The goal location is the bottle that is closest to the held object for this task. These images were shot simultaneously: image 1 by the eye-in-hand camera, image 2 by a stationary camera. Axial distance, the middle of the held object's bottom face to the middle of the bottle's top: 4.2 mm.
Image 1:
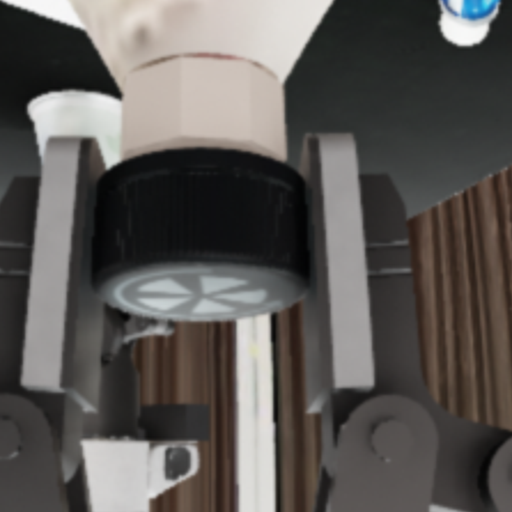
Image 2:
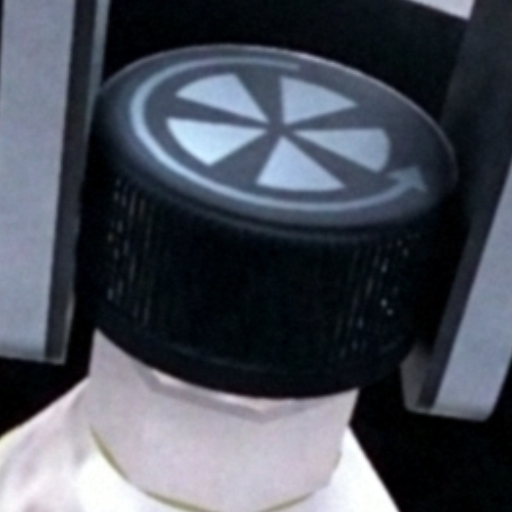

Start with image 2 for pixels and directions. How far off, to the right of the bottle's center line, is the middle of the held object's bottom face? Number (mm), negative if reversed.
0.0
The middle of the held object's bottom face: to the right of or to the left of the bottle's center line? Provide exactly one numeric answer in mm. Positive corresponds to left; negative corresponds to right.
0.0
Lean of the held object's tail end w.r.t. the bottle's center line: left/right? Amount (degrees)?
1.0° left
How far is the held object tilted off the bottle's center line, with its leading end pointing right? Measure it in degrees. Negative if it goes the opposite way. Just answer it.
1.0
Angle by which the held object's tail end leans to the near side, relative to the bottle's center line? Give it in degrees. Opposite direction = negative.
-6.1
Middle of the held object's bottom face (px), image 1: (201, 193)
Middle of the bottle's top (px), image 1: (201, 166)
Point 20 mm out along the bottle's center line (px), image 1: (202, 296)
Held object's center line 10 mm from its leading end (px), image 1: (201, 256)
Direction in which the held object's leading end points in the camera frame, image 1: [0.00, -0.83, 0.55]
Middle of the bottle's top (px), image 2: (239, 320)
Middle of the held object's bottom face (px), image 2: (246, 287)
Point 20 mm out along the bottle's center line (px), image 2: (279, 142)
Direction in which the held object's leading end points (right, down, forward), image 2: [-0.17, 0.77, 0.62]
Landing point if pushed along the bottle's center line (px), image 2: (239, 322)
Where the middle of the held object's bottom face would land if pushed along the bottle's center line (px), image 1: (201, 167)
